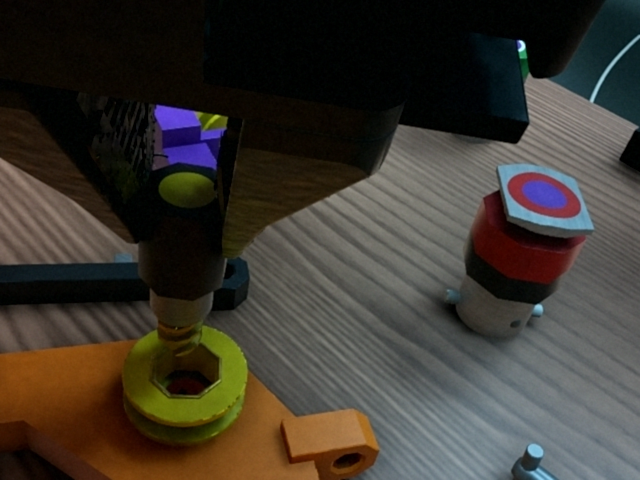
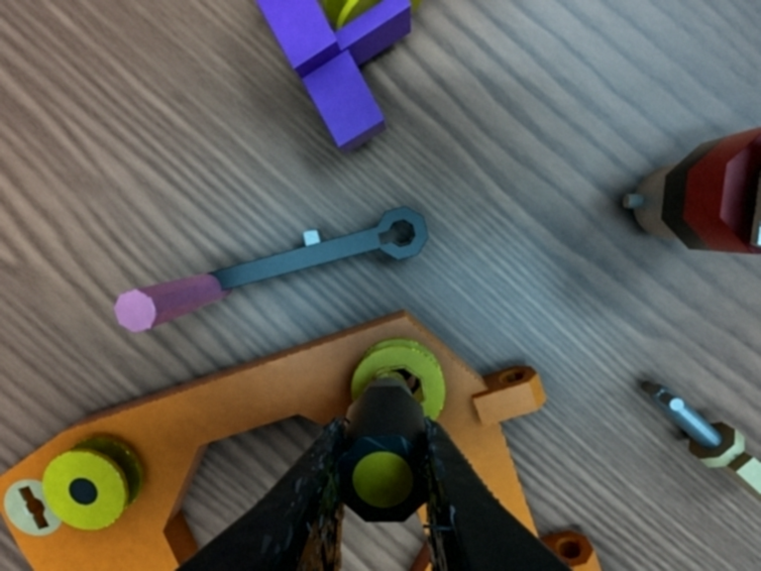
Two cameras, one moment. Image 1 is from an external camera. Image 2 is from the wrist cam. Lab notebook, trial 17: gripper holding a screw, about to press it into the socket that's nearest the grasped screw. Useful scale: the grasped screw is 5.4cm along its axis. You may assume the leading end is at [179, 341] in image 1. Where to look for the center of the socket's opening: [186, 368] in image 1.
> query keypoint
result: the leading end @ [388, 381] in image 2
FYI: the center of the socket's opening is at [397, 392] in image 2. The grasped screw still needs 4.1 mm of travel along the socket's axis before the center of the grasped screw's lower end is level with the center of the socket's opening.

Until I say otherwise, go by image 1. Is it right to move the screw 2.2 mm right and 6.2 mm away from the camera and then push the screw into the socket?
No. That move goes the wrong way. Shift the screw 2.2 mm right and 6.2 mm towards the camera. Then guide it straight in.
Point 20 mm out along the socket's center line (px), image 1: [188, 319]
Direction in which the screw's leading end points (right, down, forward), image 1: [-0.17, 0.74, 0.65]
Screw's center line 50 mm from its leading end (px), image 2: [383, 470]
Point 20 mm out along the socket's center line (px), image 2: [397, 419]
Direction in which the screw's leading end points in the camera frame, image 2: [0.04, -0.15, 0.99]
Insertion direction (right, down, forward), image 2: [0.06, -0.15, 0.99]
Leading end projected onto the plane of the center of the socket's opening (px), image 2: [388, 377]
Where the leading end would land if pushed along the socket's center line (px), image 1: [178, 350]

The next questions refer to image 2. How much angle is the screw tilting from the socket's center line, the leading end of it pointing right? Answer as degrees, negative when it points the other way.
-0.9

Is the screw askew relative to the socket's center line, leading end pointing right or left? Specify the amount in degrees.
Left, 0.9°
